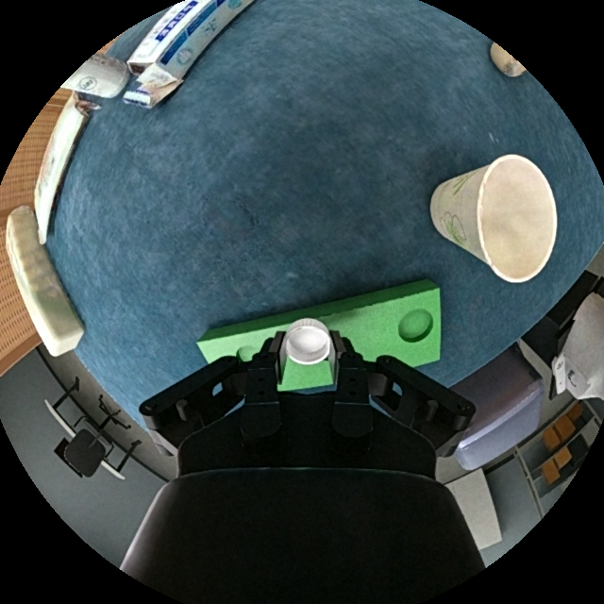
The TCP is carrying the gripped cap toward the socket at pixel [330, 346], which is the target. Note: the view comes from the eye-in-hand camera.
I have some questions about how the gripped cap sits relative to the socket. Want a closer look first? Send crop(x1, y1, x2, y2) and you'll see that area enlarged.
crop(250, 240, 400, 390)
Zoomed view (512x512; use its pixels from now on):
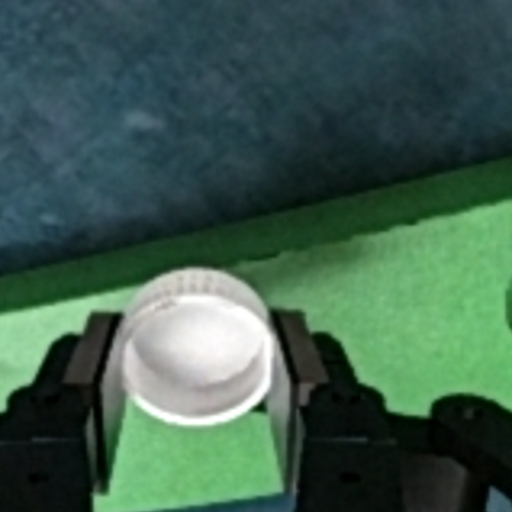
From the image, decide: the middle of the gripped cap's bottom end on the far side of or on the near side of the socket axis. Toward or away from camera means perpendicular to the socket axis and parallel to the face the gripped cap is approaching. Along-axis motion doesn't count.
near side
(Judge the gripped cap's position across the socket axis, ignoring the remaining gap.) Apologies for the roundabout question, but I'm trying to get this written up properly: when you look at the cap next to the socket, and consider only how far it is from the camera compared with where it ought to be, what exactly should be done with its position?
Move it farther from the camera
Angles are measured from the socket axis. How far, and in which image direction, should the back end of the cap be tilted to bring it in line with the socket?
5.7° to the left
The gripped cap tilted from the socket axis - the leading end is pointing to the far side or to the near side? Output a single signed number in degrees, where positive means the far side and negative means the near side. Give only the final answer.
-0.8
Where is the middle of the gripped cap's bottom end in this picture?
[196, 328]
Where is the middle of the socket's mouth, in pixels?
[273, 363]
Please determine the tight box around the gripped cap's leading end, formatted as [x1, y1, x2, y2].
[125, 265, 267, 384]
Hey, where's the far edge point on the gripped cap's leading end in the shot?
[192, 384]
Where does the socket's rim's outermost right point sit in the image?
[338, 368]
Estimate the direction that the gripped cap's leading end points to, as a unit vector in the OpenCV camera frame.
[0.02, -0.42, 0.91]
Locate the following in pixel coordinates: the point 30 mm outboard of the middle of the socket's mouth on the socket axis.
[270, 440]
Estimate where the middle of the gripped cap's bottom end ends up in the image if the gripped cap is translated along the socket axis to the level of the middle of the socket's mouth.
[204, 282]
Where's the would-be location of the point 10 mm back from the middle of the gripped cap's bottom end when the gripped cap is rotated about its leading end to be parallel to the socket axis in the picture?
[191, 354]
